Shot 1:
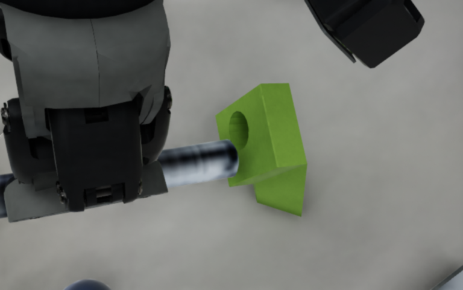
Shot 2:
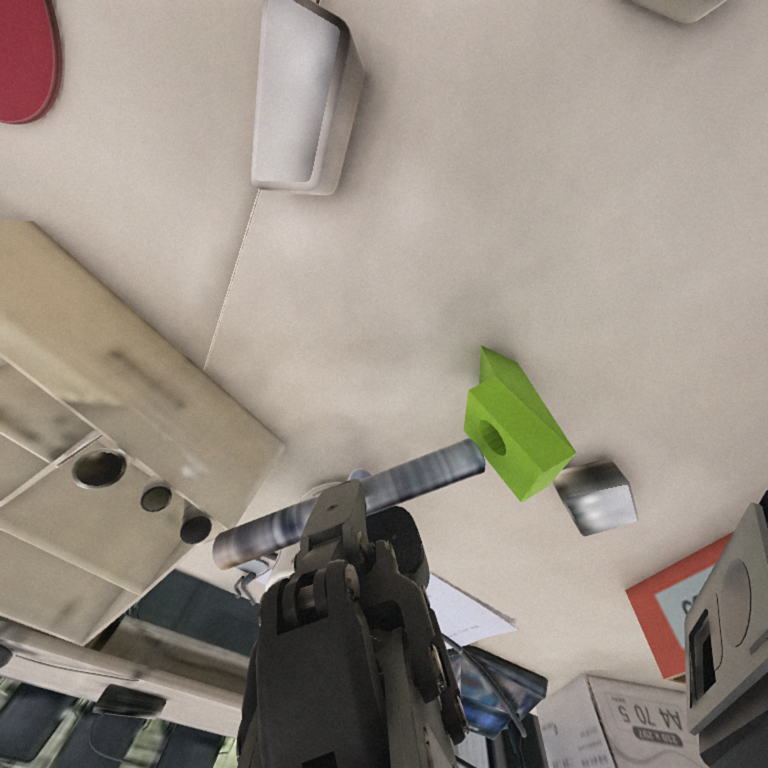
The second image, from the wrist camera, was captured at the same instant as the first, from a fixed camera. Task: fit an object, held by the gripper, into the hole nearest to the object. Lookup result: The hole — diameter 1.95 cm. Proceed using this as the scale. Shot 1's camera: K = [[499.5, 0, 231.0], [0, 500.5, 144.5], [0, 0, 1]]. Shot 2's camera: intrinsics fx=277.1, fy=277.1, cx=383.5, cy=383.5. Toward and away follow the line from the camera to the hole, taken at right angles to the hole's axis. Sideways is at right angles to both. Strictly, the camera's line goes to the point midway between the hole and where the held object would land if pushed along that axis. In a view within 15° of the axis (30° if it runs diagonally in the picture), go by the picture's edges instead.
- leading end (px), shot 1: (233, 157)
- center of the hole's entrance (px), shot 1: (238, 130)
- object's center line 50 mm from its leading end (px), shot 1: (134, 174)
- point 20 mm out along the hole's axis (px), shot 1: (203, 133)
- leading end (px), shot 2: (478, 453)
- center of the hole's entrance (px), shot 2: (491, 437)
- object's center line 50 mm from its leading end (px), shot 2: (391, 487)
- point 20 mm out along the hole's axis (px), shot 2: (457, 456)
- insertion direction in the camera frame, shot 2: [0.89, -0.43, 0.16]
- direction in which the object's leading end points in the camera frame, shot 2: [0.94, -0.34, 0.04]
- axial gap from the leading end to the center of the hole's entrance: 5.6 mm
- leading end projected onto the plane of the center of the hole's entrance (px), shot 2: (487, 448)
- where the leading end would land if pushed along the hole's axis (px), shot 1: (243, 156)

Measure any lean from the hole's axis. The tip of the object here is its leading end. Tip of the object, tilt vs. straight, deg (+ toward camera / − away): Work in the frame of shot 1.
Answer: 8°

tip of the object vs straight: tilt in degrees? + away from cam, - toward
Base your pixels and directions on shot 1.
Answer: -8°

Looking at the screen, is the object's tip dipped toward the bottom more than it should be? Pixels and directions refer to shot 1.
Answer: No

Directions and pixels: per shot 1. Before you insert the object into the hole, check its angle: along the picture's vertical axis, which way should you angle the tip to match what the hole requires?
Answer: Down

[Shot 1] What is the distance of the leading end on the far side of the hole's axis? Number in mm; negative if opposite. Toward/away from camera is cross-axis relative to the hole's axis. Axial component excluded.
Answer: -2.3

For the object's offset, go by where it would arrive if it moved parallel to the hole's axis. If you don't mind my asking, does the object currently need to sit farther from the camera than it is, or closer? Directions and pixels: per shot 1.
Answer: farther
